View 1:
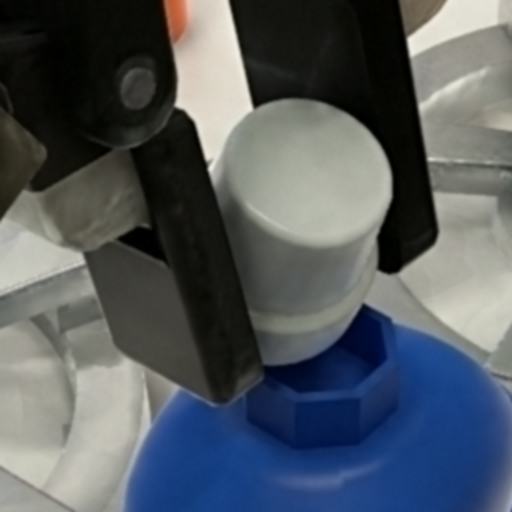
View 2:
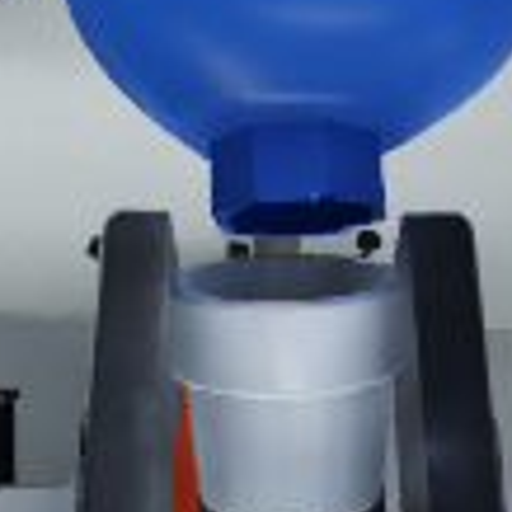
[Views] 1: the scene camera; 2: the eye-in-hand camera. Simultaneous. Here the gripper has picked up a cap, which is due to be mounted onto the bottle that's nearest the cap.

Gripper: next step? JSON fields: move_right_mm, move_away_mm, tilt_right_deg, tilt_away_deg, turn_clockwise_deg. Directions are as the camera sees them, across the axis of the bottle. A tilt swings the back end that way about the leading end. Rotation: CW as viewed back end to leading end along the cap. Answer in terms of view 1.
{"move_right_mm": 7.3, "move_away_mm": -4.4, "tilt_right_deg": -16, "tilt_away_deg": 17, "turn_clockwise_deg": 0}
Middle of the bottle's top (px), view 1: [318, 345]
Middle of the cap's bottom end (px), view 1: [257, 273]
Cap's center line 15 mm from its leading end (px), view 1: [290, 208]
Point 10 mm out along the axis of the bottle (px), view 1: [319, 284]
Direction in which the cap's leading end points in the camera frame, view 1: [-0.19, 0.46, 0.87]
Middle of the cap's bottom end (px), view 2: [284, 276]
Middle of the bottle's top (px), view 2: [300, 219]
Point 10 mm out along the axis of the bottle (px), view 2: [305, 310]
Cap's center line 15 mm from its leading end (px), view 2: [290, 417]
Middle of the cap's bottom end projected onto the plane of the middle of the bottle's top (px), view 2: [281, 201]
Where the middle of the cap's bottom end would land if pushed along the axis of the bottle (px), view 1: [258, 320]
